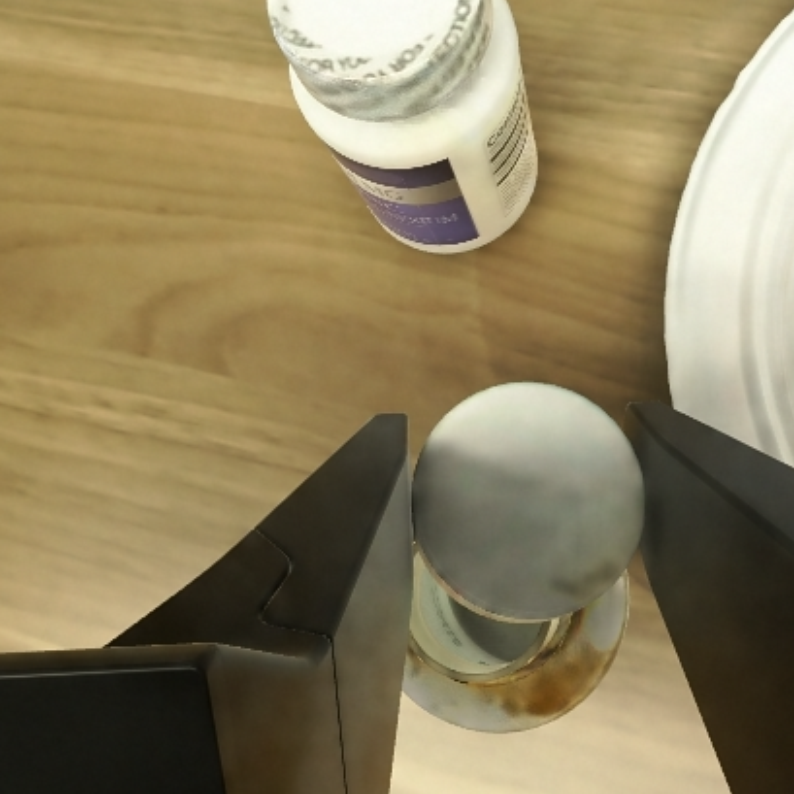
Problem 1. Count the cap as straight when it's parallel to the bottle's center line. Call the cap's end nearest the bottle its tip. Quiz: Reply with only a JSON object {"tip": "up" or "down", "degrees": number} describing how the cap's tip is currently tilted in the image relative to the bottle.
{"tip": "down", "degrees": 3}
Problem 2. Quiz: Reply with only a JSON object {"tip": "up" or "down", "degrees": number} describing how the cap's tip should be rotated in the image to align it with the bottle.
{"tip": "up", "degrees": 3}
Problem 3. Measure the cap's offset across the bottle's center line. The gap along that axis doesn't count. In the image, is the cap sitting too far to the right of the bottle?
Yes
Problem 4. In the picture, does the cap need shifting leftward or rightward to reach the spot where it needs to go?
It needs shifting leftward.
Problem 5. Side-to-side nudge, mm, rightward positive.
-7.7 mm
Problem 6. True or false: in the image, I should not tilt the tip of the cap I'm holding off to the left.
True
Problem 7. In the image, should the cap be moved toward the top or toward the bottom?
Bottom
